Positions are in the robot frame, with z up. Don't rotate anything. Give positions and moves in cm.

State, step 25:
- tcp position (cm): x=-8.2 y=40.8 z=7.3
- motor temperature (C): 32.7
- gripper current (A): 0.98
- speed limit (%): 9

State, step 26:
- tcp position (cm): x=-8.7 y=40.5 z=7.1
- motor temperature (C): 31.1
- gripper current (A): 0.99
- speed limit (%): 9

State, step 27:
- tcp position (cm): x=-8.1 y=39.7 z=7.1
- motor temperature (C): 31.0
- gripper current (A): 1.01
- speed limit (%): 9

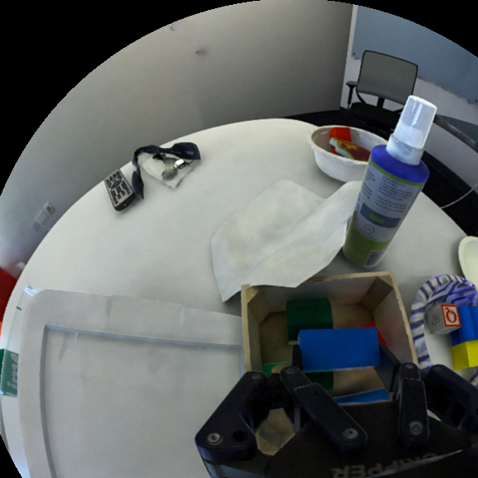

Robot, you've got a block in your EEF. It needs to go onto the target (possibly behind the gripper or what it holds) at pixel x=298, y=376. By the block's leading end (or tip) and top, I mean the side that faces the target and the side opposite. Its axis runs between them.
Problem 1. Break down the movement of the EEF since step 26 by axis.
x=0.6 y=-0.8 z=0.0
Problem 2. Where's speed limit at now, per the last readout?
9%
